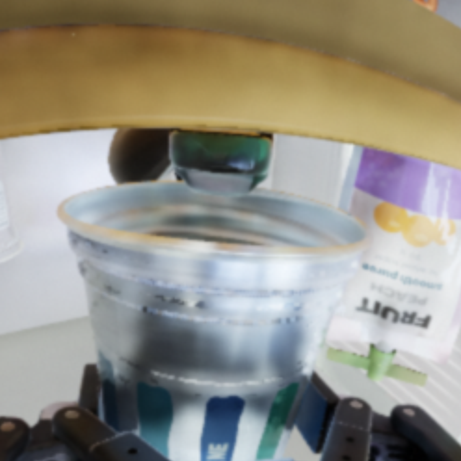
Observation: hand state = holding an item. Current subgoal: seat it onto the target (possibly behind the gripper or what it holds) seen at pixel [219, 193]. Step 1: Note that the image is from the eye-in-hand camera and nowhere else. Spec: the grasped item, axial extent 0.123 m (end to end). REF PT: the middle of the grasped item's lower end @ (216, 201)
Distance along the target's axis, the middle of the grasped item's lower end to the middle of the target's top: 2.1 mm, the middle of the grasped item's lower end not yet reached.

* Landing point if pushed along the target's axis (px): (216, 194)
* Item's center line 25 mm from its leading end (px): (211, 276)
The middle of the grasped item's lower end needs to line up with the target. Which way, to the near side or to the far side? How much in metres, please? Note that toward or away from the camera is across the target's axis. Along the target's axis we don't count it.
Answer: Hard to tell from this view: somewhere between 0.0020 m to the near side and 0.0120 m to the far side. I'd look again from closer, or from another side.
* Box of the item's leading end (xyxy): [57, 179, 374, 249]
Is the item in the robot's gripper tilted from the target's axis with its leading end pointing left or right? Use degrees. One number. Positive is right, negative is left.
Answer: 1
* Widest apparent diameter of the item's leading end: 318 px
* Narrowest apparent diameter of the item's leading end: 62 px
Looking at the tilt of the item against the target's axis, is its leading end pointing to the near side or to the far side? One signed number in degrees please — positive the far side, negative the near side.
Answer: 1
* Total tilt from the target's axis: 2 degrees
